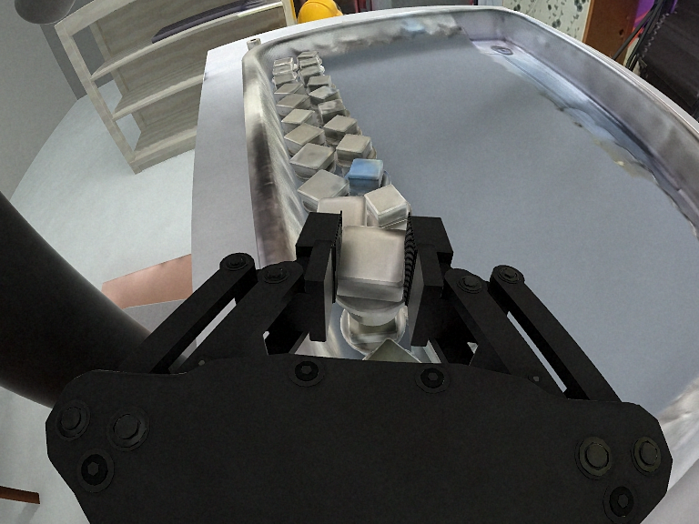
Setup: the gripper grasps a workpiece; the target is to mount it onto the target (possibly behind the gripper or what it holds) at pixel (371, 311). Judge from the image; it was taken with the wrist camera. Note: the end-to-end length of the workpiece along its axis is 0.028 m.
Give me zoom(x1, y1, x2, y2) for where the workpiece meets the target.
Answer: zoom(310, 220, 450, 360)
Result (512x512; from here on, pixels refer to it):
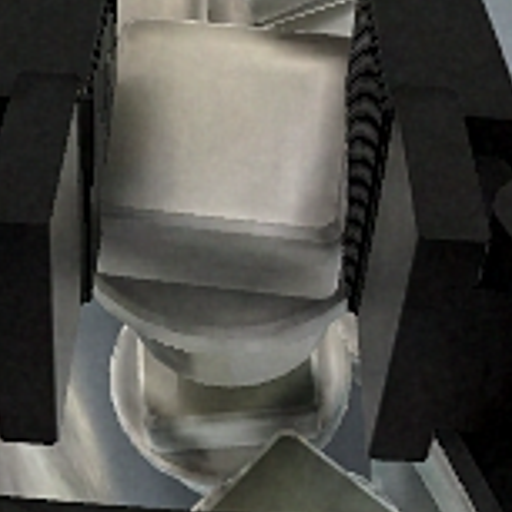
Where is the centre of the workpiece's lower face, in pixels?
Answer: (231, 296)
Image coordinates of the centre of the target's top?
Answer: (226, 334)
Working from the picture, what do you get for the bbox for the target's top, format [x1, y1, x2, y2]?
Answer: [135, 250, 323, 422]
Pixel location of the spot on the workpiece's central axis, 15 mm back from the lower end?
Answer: (229, 212)
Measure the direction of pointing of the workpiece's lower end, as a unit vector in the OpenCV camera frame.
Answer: [0.07, 0.57, 0.82]
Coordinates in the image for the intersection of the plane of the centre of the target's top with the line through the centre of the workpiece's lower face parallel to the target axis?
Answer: (236, 352)
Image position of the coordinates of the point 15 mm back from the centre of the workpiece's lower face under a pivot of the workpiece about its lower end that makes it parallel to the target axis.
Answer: (224, 212)
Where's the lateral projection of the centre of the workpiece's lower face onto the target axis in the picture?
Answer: (220, 276)
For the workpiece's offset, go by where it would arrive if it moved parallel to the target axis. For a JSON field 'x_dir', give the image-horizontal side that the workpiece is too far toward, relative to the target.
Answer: right
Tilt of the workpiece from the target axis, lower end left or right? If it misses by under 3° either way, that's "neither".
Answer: neither
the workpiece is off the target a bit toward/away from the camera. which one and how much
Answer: toward, 2.2 mm
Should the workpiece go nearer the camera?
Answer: No
